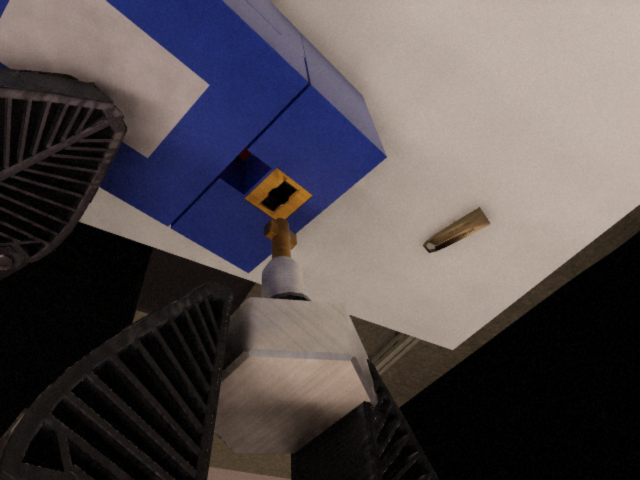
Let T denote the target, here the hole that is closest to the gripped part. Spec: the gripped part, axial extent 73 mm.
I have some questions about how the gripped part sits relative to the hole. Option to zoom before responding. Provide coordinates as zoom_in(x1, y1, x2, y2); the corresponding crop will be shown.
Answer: zoom_in(180, 130, 350, 300)
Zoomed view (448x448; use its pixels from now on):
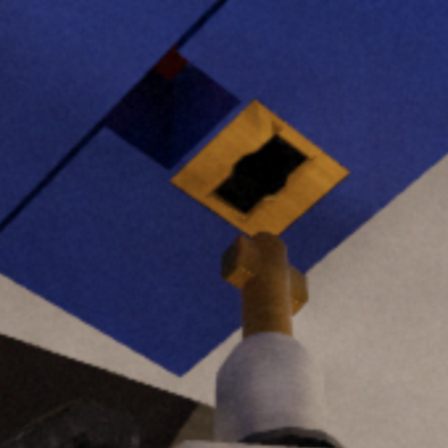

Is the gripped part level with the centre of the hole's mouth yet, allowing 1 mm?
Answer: no

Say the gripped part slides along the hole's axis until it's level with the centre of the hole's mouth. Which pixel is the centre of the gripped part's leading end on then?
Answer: [260, 180]

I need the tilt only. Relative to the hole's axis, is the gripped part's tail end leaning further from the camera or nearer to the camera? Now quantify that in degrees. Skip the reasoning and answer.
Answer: nearer, 5.2°

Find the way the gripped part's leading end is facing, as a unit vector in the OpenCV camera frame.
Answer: [-0.10, -0.59, 0.80]

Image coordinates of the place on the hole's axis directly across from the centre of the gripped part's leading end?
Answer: [262, 236]

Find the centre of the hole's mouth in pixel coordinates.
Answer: [260, 177]

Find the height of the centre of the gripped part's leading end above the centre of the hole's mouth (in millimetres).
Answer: 13.2 mm

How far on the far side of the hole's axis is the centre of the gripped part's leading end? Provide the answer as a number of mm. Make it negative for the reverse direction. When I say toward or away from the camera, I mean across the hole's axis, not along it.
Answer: 0.5

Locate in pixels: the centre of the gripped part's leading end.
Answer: [263, 239]
